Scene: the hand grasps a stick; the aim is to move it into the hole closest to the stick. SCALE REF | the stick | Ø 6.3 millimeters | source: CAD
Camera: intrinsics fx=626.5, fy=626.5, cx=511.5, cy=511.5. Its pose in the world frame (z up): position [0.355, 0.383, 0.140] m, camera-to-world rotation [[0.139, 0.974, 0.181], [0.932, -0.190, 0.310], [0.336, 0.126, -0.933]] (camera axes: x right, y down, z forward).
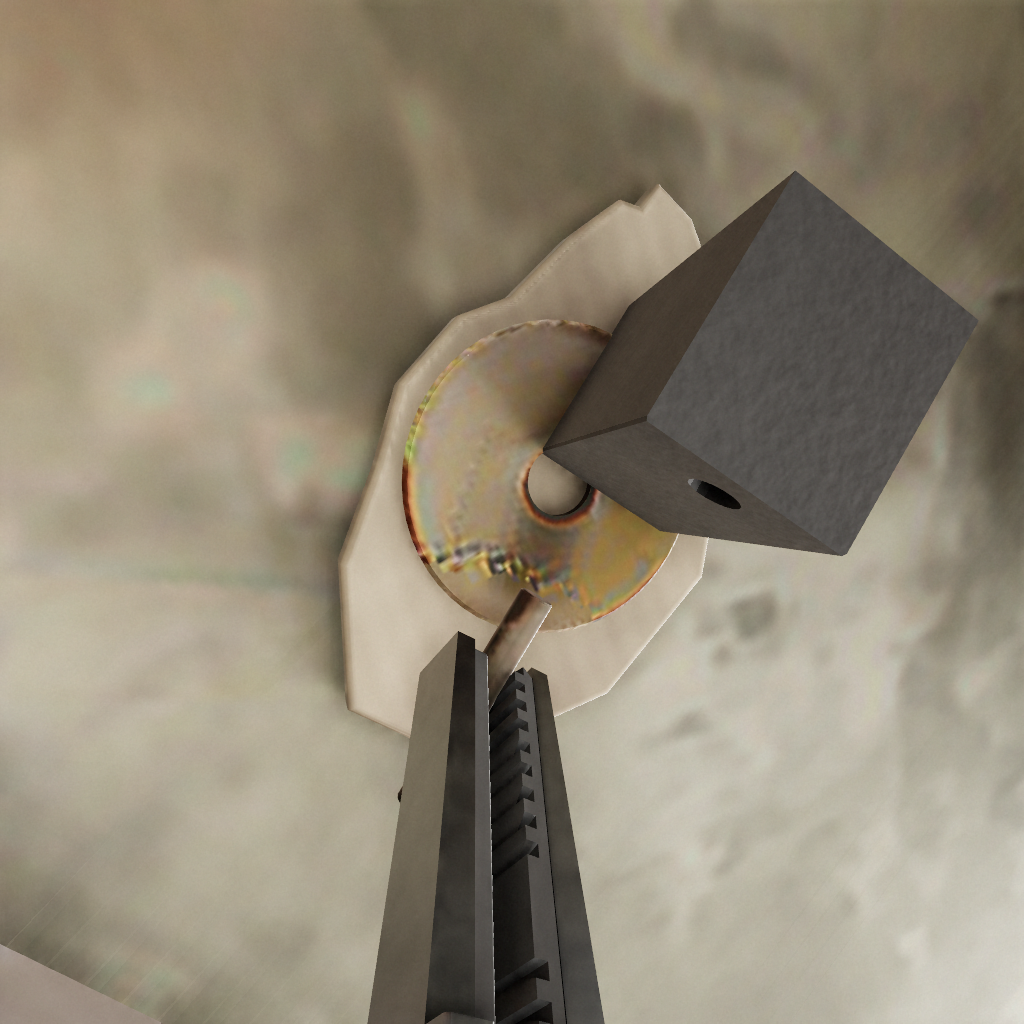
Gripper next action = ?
Tilt the stick's back end 5° toward the viewer, pivoting on its leading end. Move the stick 16.0 mm to the right and 16.4 mm toward the viewer. Then guide it straight in.
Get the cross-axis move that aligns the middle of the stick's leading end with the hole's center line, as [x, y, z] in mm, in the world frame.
[3.6, 4.0, 22.3]
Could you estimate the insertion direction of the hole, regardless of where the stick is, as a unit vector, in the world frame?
[-0.74, 0.67, 0.00]
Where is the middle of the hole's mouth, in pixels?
(713, 494)
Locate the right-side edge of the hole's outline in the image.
(740, 508)
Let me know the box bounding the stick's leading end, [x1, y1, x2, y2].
[522, 586, 552, 605]
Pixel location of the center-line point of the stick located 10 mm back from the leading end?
(508, 644)
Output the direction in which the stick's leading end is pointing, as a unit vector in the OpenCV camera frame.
[0.51, -0.86, -0.01]
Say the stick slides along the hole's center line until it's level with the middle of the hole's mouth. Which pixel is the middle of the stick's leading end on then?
(615, 466)
